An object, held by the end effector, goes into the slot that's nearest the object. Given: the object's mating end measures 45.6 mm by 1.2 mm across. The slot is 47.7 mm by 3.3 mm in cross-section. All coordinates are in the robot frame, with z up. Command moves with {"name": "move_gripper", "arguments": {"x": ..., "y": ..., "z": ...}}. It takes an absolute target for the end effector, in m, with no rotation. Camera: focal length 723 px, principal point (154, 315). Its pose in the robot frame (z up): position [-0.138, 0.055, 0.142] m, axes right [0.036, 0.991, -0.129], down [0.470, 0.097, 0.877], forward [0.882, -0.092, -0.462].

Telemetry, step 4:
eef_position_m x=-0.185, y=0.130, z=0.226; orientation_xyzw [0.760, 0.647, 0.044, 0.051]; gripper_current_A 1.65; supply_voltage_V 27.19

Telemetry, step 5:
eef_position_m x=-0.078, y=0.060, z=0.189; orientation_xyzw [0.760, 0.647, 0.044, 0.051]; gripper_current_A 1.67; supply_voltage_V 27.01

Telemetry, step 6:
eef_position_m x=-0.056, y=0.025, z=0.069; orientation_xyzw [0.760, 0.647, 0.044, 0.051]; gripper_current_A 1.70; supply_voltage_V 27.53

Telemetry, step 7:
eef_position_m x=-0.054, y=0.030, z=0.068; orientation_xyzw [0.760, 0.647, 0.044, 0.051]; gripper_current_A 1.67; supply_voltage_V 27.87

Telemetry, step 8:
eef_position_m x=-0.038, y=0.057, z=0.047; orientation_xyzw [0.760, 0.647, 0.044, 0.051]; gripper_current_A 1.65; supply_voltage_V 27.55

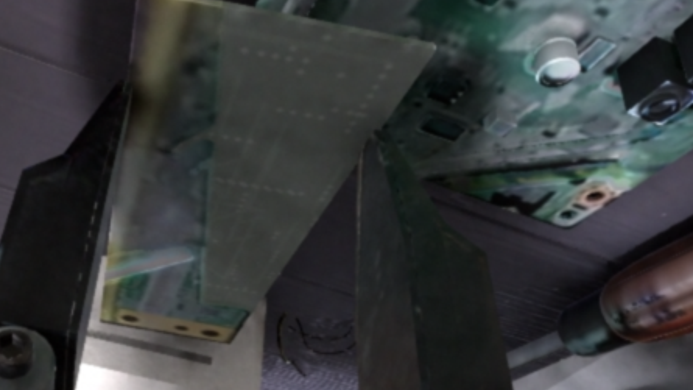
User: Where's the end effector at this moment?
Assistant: x=-0.038, y=0.057, z=0.047
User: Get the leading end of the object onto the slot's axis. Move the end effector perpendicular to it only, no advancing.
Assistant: {"name": "move_gripper", "arguments": {"x": -0.039, "y": 0.055, "z": 0.047}}
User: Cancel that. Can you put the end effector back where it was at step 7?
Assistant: {"name": "move_gripper", "arguments": {"x": -0.054, "y": 0.030, "z": 0.068}}
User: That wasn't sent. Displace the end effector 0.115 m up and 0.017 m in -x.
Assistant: {"name": "move_gripper", "arguments": {"x": -0.055, "y": 0.057, "z": 0.162}}
